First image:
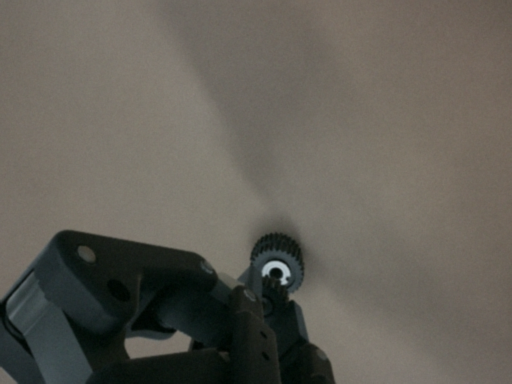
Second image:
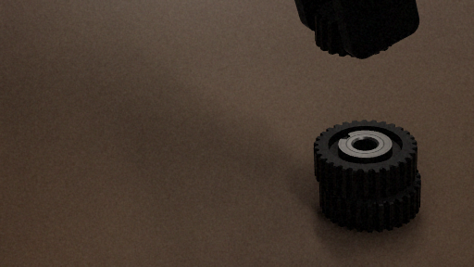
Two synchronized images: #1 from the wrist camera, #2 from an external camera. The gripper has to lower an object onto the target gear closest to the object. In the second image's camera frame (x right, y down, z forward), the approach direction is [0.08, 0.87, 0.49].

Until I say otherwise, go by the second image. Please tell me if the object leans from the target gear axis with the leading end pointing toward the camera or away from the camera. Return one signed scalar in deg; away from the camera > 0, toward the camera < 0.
0
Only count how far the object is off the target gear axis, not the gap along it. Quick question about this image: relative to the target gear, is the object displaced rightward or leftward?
It's displaced leftward.
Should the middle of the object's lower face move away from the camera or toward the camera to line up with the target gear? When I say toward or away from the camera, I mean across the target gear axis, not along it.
Away
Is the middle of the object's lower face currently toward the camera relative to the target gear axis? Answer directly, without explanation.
Yes
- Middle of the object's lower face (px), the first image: (265, 294)
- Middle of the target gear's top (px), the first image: (276, 273)
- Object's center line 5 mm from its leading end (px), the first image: (264, 300)
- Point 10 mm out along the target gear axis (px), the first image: (274, 282)
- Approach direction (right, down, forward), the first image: [0.17, -0.28, 0.95]
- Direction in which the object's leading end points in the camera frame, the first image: [0.18, -0.28, 0.94]
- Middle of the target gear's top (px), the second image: (364, 143)
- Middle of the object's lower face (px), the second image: (354, 40)
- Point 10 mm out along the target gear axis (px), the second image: (364, 115)
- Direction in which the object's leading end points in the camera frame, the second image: [0.07, 0.87, 0.50]
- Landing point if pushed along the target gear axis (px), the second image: (356, 161)
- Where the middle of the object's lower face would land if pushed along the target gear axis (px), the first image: (275, 256)
